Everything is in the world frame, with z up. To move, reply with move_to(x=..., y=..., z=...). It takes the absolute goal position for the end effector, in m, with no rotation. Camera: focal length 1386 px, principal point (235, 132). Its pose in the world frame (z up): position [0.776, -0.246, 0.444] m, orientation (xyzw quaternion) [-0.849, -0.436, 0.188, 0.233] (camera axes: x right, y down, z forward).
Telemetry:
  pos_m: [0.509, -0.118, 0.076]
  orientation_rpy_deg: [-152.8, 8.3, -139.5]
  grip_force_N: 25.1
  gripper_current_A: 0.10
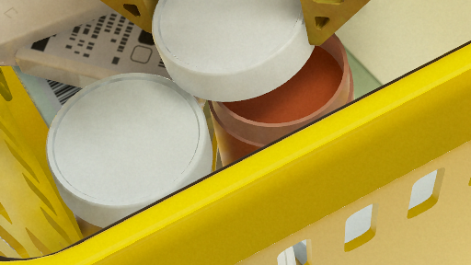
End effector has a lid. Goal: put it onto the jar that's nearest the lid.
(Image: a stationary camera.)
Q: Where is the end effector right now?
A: [0.509, -0.118, 0.076]

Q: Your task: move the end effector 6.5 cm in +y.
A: move_to(x=0.509, y=-0.053, z=0.076)
